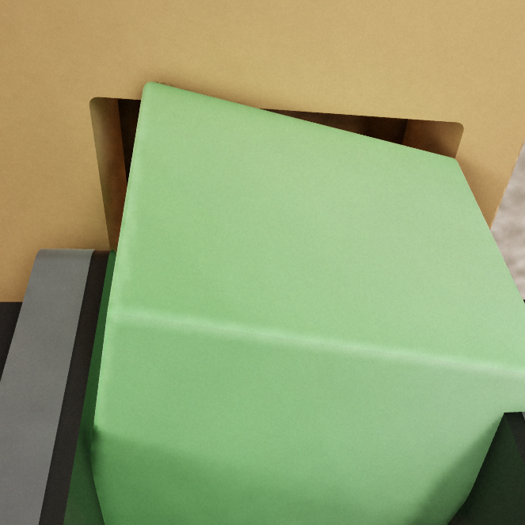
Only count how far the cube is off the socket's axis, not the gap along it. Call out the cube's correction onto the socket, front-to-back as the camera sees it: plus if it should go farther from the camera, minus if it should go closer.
+2 mm
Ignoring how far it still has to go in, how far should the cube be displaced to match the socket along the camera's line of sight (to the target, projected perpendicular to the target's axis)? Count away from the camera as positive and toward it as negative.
+2 mm
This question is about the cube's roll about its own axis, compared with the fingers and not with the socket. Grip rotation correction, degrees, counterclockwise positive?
+12°
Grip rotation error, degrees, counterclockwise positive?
-12°
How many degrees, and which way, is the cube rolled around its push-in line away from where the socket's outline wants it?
11° clockwise.
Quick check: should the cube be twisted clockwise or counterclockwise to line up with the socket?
counterclockwise
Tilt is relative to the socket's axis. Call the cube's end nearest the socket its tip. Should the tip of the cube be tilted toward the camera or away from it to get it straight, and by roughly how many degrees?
Toward the camera, 4°
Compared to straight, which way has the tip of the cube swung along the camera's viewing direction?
Away from the camera
